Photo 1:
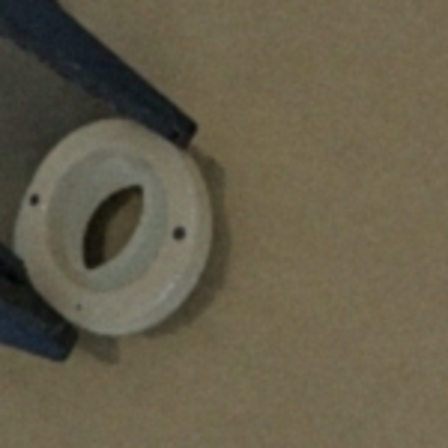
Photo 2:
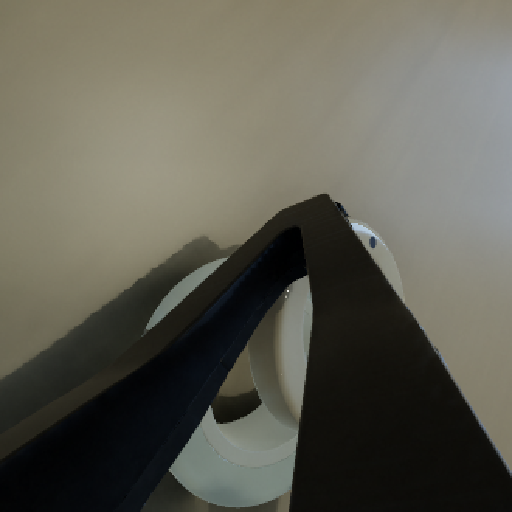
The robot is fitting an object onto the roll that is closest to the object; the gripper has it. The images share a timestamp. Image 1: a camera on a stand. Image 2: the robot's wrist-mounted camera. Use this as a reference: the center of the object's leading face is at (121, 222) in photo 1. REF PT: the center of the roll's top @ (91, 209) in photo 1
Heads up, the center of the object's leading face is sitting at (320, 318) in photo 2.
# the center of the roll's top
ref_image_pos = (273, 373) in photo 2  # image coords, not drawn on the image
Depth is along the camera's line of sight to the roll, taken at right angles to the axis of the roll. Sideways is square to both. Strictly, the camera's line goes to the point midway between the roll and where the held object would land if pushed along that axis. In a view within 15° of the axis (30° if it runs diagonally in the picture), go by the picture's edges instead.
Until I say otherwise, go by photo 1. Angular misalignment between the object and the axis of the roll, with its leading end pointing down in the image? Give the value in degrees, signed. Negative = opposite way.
-8
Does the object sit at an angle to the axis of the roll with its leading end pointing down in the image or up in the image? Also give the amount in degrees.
Up, 8°
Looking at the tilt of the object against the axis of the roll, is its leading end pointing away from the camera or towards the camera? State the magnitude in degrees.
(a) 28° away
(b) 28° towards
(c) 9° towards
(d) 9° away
d
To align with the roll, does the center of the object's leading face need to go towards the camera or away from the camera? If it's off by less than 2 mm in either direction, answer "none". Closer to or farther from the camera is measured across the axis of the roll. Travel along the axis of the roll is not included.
Away
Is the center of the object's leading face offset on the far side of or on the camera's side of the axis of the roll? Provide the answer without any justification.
Camera's side
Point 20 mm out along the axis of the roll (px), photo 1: (39, 172)
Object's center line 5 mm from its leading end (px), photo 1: (109, 218)
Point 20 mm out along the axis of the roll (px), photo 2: (337, 401)
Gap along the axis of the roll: 5.2 mm
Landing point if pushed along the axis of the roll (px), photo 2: (306, 315)
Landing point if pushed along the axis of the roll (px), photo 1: (133, 231)
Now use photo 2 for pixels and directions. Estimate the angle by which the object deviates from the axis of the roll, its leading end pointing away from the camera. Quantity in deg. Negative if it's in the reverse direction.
-11
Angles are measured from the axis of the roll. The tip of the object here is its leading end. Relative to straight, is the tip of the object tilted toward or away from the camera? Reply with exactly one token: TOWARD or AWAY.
TOWARD
